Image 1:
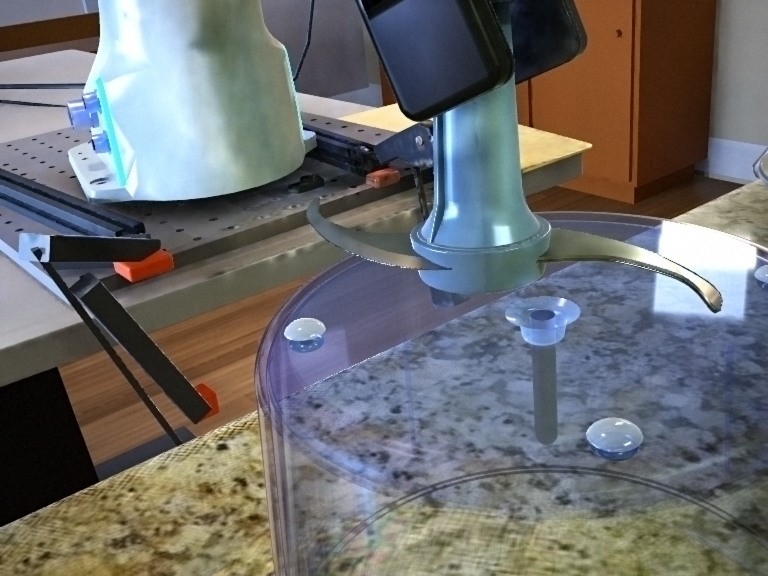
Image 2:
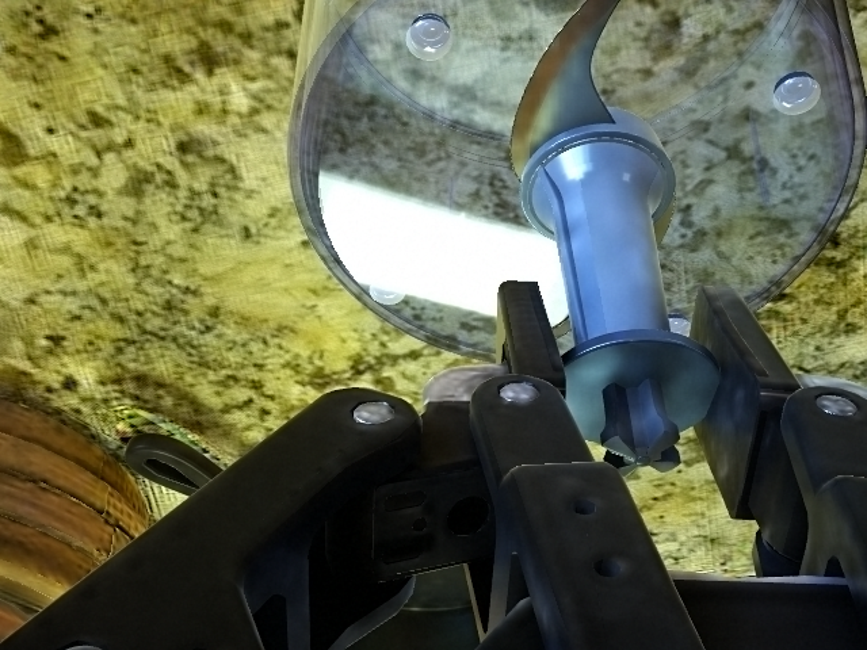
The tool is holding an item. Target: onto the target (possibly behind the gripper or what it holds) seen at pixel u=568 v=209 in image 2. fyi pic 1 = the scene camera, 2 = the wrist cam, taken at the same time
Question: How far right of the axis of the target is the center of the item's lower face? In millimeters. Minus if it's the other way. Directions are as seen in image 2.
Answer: +5.3
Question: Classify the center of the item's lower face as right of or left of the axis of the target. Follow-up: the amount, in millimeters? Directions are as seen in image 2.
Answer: 5.3 mm right
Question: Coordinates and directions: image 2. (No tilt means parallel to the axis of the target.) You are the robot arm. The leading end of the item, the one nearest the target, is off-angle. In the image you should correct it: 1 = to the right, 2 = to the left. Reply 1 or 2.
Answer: 1
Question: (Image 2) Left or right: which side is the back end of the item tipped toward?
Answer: Right
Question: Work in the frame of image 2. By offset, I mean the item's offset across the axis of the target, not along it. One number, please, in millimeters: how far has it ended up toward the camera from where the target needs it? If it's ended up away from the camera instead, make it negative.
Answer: +14.8 mm
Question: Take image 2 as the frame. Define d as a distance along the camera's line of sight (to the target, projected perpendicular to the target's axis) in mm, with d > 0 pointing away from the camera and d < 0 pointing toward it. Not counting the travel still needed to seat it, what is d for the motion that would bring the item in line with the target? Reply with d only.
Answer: 14.8
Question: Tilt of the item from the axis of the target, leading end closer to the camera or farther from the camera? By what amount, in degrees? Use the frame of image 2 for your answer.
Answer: 0°
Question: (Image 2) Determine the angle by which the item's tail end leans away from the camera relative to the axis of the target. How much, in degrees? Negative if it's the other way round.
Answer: 0
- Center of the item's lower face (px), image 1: x=481, y=271
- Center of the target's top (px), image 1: x=545, y=301
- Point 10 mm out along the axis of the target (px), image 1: x=544, y=255
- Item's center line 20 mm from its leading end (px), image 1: x=477, y=179
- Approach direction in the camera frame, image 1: [0.09, 0.91, 0.41]
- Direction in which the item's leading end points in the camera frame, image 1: [0.08, 0.93, 0.36]
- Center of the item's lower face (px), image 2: x=591, y=160
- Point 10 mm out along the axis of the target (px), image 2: x=570, y=243
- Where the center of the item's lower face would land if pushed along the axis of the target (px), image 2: x=591, y=150
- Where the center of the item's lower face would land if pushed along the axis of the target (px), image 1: x=482, y=284
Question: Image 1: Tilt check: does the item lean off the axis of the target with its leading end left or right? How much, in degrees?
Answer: 0°
